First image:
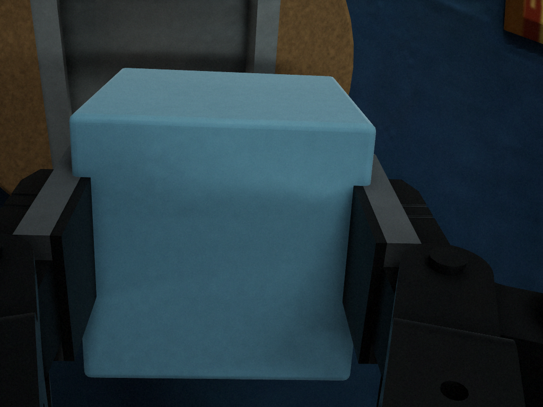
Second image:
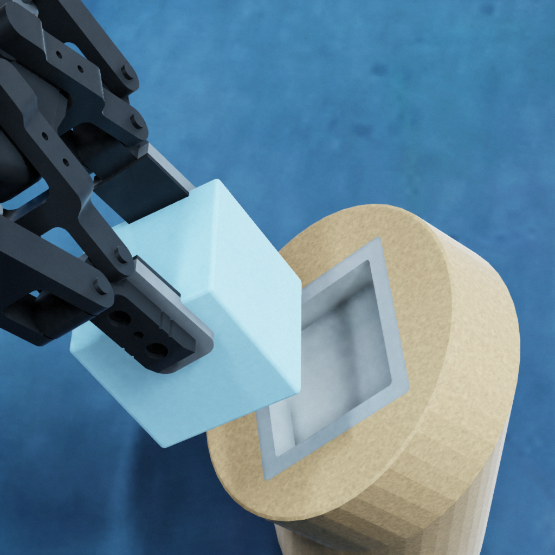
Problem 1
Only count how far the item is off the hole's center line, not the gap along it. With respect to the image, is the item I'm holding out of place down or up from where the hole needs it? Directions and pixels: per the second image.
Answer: down
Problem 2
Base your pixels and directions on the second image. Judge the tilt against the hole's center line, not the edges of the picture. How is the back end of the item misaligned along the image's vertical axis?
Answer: Tilted up
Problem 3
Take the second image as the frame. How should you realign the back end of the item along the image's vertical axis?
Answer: Tilt it down
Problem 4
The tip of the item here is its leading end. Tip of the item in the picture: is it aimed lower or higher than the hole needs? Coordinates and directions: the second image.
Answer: lower
